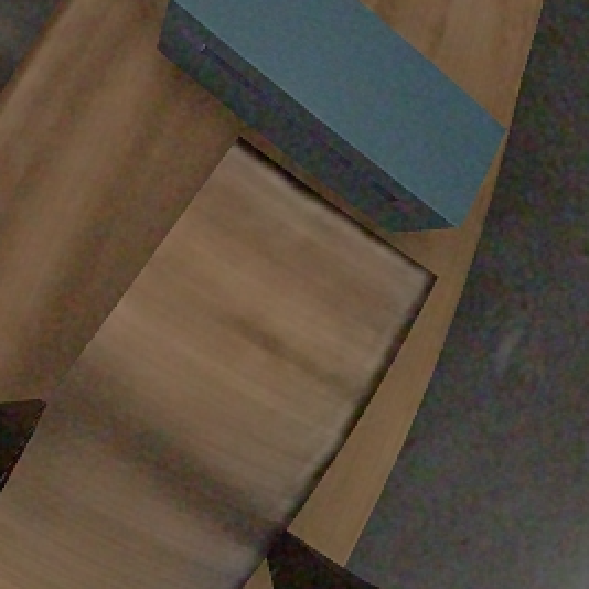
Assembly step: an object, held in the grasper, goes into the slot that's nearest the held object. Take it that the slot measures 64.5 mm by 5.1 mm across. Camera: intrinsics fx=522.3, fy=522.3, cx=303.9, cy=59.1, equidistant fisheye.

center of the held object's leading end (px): x=342, y=212
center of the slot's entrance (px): x=301, y=128
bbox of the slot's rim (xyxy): [200, 44, 400, 202]
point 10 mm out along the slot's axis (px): x=279, y=158
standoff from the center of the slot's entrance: 12.7 mm
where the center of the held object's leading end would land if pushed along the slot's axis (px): x=367, y=171
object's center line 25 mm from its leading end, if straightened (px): x=286, y=297
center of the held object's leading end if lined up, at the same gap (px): x=273, y=166
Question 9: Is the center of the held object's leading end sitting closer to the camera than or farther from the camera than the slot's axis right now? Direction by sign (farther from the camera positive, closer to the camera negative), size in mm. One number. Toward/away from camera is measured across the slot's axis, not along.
0.0
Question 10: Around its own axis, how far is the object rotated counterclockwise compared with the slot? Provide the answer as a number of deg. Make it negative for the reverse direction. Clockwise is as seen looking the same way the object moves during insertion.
2.7
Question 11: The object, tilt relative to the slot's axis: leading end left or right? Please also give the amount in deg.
1.1° left
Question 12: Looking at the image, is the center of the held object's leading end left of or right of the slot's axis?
right
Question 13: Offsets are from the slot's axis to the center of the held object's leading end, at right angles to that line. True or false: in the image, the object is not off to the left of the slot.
True
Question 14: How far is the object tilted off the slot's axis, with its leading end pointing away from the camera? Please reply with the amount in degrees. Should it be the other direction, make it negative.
0.6
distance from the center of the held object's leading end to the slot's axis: 20.0 mm
